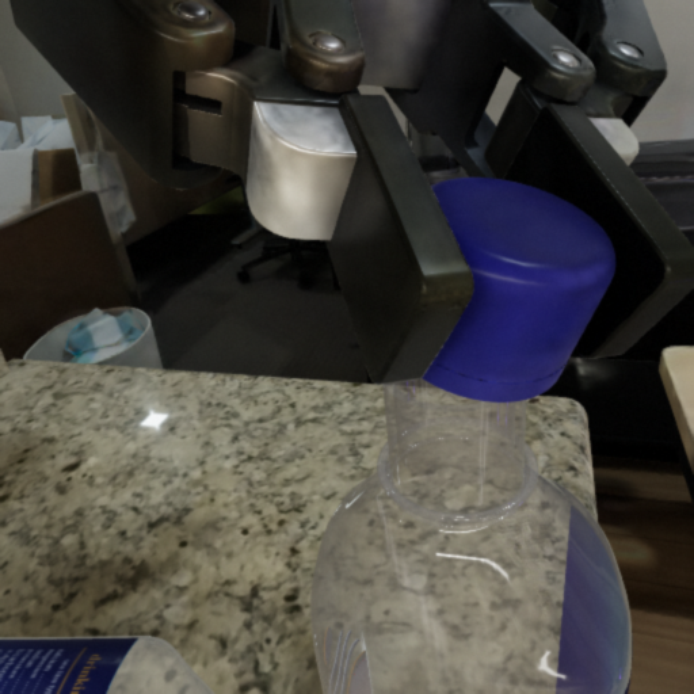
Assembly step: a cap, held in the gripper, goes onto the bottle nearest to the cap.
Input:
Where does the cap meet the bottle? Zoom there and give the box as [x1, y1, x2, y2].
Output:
[270, 150, 640, 520]
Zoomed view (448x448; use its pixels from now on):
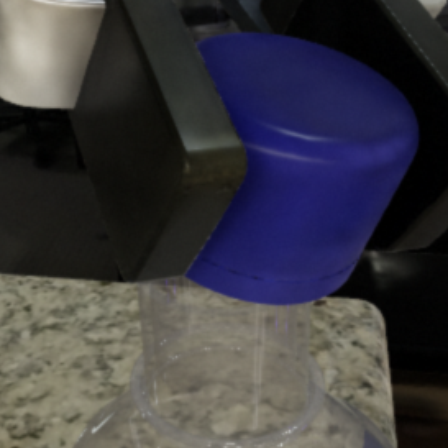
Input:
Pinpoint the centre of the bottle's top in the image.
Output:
(221, 266)
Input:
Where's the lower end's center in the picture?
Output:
(244, 226)
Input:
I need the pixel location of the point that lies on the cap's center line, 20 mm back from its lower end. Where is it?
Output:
(292, 96)
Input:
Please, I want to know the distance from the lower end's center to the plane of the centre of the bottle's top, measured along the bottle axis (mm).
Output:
8.2 mm
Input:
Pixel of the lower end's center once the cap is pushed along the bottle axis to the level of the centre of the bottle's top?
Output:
(244, 277)
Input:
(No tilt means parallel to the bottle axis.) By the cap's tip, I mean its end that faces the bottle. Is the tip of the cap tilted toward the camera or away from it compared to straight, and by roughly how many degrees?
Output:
Away from the camera, 11°
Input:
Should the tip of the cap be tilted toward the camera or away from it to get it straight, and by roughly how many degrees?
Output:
Toward the camera, 11°
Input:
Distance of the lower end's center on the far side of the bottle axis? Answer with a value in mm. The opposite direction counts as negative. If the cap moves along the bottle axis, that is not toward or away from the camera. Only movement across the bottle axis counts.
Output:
-2.9
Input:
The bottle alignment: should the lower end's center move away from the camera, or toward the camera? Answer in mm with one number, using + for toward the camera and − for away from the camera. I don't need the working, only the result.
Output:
-2.9
